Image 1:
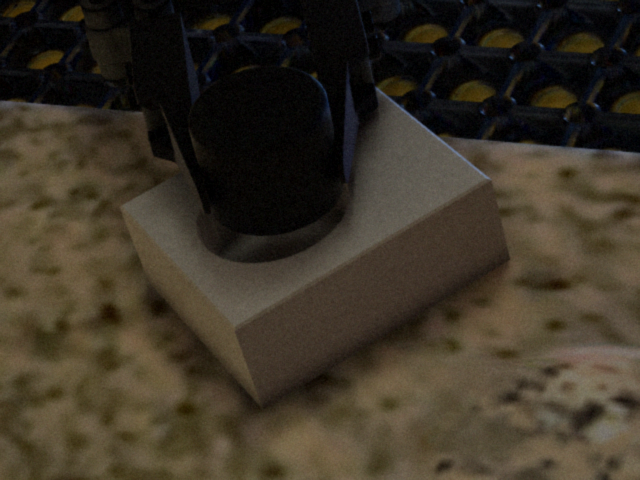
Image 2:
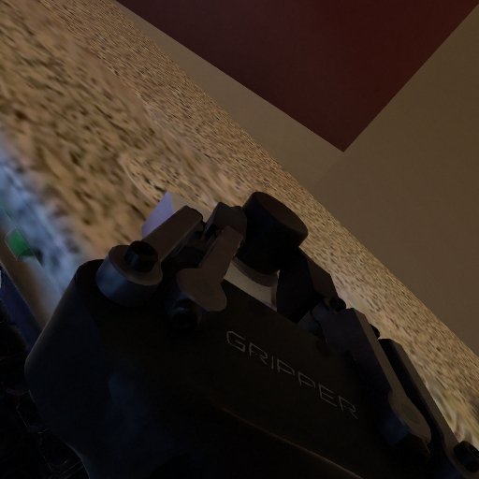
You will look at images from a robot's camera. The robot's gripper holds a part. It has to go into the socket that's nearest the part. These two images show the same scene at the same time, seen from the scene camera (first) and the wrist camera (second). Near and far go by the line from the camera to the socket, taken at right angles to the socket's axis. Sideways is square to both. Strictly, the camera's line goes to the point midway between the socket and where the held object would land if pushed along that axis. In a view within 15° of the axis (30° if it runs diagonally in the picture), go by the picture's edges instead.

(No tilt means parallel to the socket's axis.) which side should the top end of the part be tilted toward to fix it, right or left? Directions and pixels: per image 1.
left
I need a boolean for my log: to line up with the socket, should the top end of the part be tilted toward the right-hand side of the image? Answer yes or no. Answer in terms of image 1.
no
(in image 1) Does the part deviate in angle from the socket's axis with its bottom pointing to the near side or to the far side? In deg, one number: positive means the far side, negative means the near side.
1
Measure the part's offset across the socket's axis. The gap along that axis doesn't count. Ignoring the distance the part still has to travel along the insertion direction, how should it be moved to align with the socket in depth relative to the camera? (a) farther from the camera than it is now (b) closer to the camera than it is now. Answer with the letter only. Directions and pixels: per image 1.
b
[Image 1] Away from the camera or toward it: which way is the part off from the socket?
away
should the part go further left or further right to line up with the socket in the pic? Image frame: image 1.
further left
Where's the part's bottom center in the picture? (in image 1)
[276, 190]
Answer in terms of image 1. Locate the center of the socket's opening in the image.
[272, 208]
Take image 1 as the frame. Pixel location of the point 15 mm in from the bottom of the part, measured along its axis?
[264, 138]
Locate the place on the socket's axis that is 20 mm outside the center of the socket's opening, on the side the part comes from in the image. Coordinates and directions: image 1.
[250, 141]
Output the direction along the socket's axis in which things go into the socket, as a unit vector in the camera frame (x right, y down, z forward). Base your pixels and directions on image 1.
[0.23, 0.73, 0.64]
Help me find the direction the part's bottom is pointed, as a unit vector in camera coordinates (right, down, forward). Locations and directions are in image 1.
[0.17, 0.74, 0.65]
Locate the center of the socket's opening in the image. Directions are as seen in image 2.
[249, 258]
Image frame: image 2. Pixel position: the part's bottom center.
[250, 251]
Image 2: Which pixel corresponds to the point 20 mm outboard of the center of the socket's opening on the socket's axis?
[276, 228]
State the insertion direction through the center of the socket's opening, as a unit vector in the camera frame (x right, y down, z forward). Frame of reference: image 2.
[-0.61, 0.70, 0.36]
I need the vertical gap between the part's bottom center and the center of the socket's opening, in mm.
3.8
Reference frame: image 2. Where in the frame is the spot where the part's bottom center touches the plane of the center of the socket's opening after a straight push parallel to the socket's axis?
[245, 257]
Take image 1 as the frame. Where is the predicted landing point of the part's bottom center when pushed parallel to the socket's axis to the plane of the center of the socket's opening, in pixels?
[280, 202]
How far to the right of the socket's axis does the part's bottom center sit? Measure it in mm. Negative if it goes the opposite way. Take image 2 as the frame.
-1.6
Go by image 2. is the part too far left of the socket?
yes
